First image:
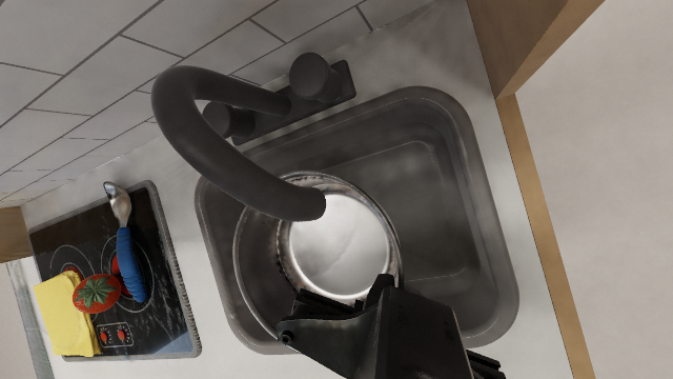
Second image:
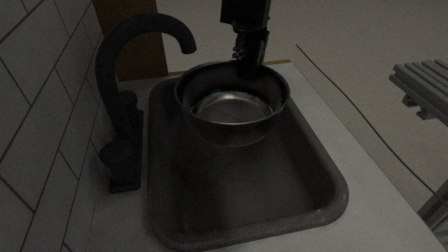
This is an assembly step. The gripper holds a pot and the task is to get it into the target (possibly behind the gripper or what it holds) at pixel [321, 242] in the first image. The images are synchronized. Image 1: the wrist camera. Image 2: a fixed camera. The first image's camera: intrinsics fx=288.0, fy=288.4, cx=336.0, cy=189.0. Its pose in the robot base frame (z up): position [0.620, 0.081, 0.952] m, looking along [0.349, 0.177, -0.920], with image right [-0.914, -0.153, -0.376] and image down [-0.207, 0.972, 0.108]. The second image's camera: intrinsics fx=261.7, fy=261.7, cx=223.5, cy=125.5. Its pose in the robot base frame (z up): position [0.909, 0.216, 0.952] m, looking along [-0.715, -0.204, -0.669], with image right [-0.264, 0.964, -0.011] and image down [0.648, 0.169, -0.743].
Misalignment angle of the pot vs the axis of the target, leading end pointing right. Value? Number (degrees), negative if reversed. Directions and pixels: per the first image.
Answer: 0

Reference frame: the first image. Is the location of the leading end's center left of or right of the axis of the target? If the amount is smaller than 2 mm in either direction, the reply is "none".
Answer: Right

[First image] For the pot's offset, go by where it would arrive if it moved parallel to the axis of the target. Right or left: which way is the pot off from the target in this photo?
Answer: It's off to the right.

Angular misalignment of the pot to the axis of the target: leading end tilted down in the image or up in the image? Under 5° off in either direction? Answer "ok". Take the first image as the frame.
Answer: ok

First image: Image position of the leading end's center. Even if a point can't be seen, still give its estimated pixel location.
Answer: (336, 245)

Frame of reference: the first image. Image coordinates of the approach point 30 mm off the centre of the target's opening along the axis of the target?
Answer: (302, 255)

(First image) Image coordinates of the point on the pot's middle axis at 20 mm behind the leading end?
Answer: (325, 253)

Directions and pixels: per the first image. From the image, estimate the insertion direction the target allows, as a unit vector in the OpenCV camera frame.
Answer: [0.38, -0.11, 0.92]

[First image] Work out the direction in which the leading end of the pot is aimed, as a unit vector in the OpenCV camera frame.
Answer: [0.37, -0.10, 0.92]

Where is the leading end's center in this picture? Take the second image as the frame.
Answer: (231, 120)

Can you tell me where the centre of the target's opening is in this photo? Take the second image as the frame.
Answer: (230, 128)

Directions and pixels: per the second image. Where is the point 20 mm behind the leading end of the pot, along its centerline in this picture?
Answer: (231, 107)

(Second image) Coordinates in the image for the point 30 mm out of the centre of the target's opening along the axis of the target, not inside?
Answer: (230, 107)

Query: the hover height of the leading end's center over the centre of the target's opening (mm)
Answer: 0

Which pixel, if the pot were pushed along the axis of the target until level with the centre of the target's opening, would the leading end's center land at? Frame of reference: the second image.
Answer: (231, 121)

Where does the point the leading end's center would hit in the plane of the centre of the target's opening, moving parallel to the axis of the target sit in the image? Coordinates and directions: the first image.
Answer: (336, 245)

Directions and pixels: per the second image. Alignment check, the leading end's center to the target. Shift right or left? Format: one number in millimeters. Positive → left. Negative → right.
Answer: 2

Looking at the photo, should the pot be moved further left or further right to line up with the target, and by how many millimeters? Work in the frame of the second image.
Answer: Further left, 2 mm
